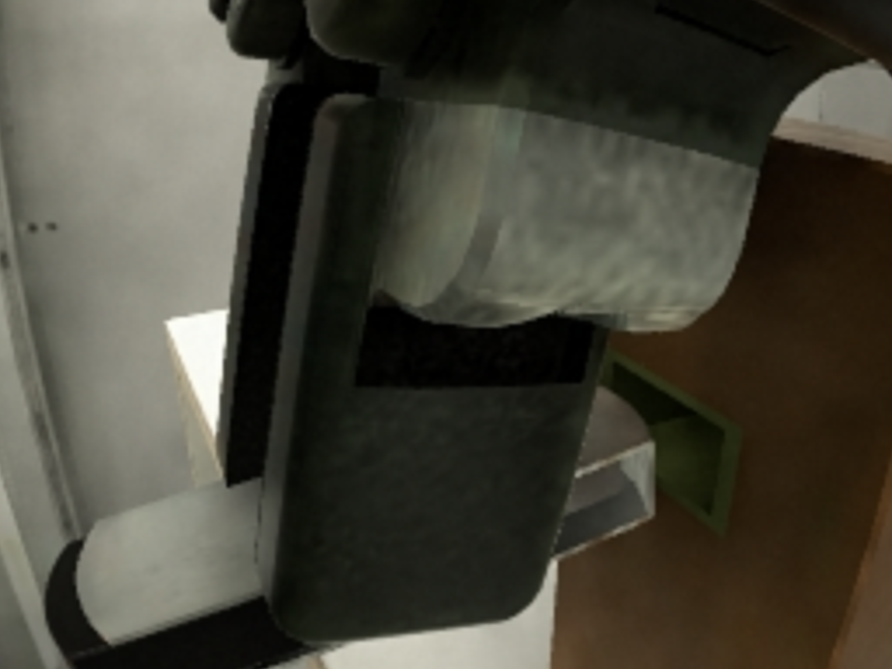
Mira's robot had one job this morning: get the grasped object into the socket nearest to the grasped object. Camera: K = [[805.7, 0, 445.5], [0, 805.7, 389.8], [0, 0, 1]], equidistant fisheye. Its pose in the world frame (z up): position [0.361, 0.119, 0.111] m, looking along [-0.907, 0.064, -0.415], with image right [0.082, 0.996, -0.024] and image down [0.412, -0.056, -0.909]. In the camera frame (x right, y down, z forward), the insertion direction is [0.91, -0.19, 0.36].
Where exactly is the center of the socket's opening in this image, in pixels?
(660, 434)
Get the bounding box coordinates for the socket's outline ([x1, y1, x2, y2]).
[607, 359, 725, 516]
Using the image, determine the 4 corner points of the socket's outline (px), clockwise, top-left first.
(612, 359), (725, 430), (711, 516), (607, 437)
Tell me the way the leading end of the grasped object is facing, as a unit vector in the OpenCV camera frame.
[0.90, -0.30, 0.31]
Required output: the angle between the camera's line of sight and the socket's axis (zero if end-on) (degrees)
55°
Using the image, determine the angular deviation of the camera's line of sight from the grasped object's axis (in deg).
61°
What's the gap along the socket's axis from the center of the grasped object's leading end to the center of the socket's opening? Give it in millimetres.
4.1 mm
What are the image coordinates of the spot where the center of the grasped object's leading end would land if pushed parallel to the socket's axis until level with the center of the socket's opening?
(662, 418)
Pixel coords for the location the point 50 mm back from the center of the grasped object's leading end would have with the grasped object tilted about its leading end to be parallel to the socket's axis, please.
(100, 552)
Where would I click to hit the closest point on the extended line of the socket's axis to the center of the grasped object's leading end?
(628, 442)
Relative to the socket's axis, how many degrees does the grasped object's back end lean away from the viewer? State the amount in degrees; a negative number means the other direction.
4
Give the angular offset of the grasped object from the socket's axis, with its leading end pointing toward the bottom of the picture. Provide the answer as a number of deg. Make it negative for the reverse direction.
-6
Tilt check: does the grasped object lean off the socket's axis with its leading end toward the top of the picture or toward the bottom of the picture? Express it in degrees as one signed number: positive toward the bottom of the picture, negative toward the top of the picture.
-6
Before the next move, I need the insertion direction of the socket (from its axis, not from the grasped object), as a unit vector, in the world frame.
[-0.33, 0.94, 0.00]
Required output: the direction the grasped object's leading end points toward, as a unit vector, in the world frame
[-0.33, 0.94, 0.12]
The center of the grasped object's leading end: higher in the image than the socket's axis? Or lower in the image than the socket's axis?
Higher
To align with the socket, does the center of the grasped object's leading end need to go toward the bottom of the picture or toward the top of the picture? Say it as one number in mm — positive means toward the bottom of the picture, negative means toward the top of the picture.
1.5
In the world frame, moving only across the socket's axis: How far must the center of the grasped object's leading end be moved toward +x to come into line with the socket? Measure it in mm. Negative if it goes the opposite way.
-0.1
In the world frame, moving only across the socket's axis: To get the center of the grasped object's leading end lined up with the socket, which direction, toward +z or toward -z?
-z
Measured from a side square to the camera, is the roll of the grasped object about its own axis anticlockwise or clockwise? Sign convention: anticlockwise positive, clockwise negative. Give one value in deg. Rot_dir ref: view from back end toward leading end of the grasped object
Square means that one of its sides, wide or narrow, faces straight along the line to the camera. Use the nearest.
-36
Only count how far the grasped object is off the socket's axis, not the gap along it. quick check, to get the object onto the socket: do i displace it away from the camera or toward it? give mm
away from the camera, 1.1 mm
